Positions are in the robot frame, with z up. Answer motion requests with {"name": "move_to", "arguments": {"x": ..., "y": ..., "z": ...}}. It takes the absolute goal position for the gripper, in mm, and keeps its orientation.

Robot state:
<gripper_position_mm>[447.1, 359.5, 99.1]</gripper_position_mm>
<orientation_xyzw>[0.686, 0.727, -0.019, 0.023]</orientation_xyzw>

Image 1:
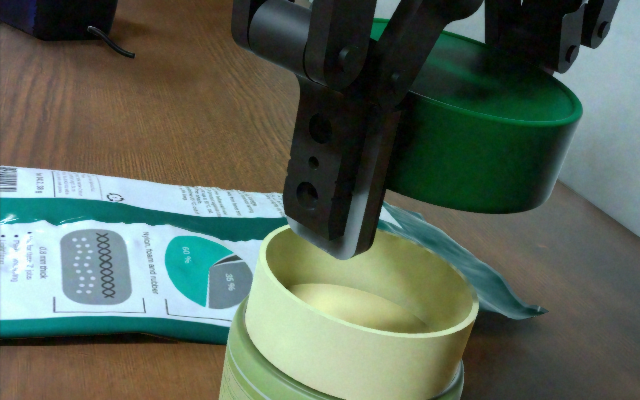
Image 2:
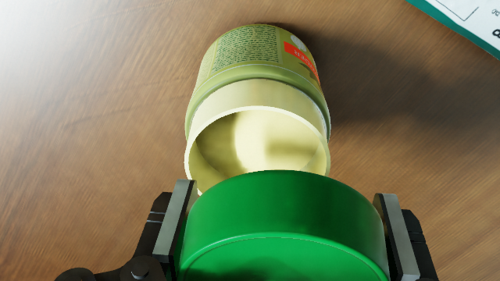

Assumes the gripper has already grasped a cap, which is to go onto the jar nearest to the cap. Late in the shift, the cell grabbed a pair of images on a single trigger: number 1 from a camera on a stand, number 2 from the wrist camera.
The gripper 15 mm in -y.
{"name": "move_to", "arguments": {"x": 447.1, "y": 344.5, "z": 99.1}}

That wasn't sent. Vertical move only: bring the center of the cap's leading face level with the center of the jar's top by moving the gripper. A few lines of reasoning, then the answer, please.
Now at [447.1, 359.5, 99.1]
Move by [0.0, 0.0, -36.7]
x: 447.1 + 0.0 = 447.1
y: 359.5 + 0.0 = 359.5
z: 99.1 - 36.7 = 62.4
Final answer: {"name": "move_to", "arguments": {"x": 447.1, "y": 359.5, "z": 62.4}}
